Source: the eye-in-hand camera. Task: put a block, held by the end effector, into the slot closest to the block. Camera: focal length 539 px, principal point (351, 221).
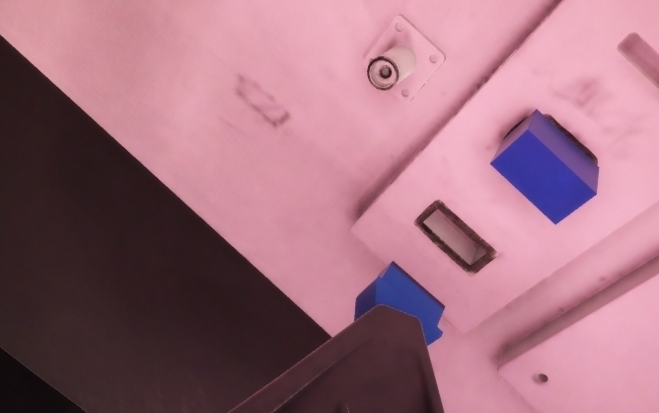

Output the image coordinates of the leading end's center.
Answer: (411, 289)

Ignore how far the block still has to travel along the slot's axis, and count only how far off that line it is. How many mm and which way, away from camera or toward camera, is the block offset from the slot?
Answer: 6 mm away from the camera.

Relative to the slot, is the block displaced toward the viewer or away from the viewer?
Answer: Away from the viewer

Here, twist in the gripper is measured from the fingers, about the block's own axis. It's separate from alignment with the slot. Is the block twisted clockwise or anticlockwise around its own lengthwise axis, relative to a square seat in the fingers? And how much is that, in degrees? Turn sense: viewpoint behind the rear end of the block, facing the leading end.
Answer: 0°

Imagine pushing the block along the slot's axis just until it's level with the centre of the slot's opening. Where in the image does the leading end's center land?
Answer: (434, 248)

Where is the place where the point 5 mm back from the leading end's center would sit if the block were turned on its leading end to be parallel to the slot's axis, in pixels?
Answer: (405, 300)

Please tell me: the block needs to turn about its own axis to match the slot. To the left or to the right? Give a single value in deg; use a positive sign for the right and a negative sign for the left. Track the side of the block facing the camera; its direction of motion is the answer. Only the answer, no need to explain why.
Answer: 1

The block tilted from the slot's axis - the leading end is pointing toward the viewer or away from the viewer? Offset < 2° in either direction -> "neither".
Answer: neither

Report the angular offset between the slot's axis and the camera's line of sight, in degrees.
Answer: 33°

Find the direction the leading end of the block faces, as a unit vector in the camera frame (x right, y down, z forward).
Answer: [0.38, -0.47, 0.80]

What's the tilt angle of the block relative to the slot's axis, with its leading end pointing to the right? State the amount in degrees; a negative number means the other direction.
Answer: -1

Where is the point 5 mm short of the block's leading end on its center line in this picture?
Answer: (406, 300)

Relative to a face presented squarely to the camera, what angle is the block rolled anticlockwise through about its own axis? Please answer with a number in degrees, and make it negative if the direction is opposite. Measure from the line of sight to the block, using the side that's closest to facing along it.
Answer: -17

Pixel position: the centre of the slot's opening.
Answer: (454, 238)
